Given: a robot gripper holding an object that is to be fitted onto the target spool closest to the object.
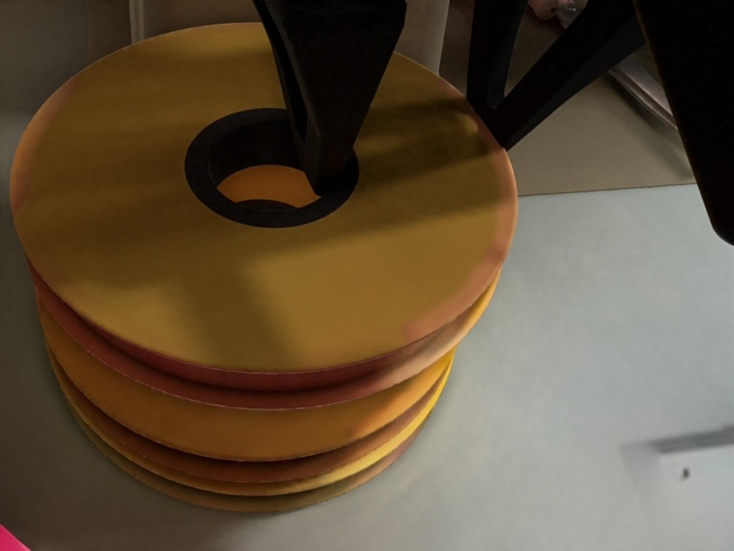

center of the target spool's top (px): [261, 256]
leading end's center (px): [272, 207]
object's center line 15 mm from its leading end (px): [272, 165]
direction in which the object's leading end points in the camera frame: [-0.10, 0.63, 0.77]
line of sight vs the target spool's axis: 35.4°
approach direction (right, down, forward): [-0.13, 0.56, 0.82]
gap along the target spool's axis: 23 mm
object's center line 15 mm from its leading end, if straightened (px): [274, 168]
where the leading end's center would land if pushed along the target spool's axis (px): [269, 258]
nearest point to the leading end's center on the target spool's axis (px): [263, 205]
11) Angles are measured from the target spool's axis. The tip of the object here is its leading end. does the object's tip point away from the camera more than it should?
no
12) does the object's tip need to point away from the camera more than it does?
yes
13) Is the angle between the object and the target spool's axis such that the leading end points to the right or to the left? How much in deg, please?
right, 1.7°
